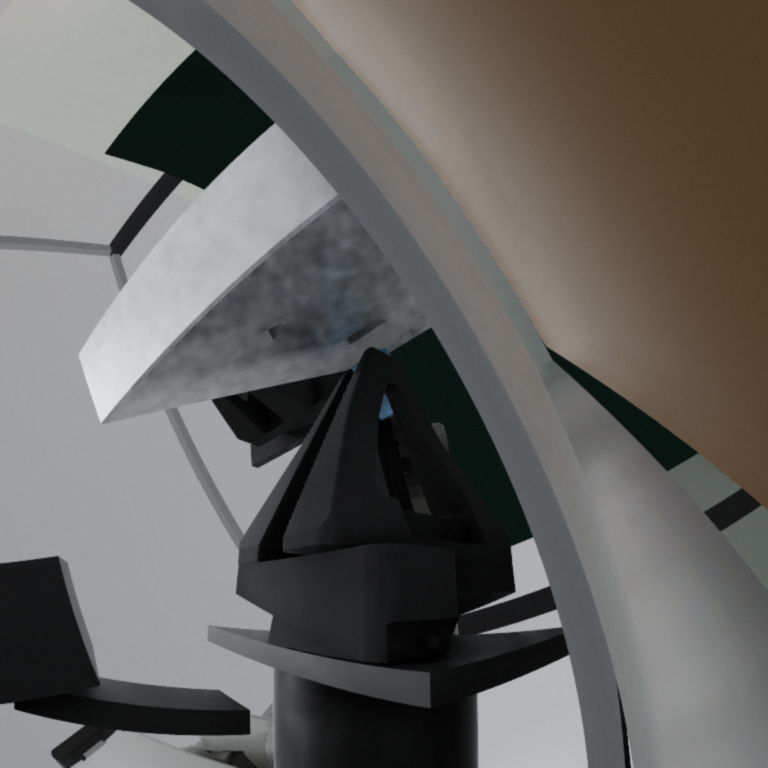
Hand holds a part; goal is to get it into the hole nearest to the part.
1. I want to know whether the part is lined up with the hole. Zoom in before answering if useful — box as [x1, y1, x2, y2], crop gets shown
[290, 300, 400, 410]
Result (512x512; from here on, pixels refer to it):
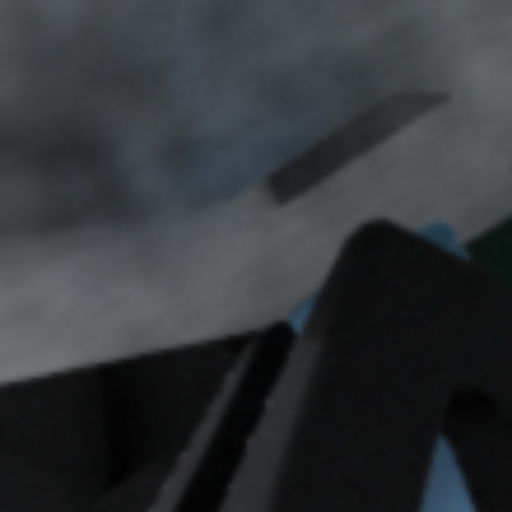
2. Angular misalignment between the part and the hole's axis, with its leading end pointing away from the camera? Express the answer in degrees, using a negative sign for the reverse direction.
1
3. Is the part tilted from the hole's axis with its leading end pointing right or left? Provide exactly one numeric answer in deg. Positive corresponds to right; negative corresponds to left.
0
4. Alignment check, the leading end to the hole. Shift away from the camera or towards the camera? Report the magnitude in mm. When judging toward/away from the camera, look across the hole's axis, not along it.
towards, 1 mm
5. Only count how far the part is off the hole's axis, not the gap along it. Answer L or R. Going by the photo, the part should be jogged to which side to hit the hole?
R
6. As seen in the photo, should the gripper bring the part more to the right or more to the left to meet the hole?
It should bring it more to the right.
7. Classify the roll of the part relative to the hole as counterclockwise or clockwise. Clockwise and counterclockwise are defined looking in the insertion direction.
counterclockwise
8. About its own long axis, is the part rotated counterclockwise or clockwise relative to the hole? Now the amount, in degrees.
counterclockwise, 27°
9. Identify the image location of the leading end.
[359, 264]
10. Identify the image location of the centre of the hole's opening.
[335, 152]
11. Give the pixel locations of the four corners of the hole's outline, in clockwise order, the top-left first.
[212, 212], [398, 90], [454, 95], [279, 208]
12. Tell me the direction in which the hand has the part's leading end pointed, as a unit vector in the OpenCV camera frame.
[-0.48, -0.87, 0.08]
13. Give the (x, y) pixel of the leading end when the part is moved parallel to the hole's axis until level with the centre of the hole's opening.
[307, 169]
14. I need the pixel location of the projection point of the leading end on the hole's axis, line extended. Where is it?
[387, 248]
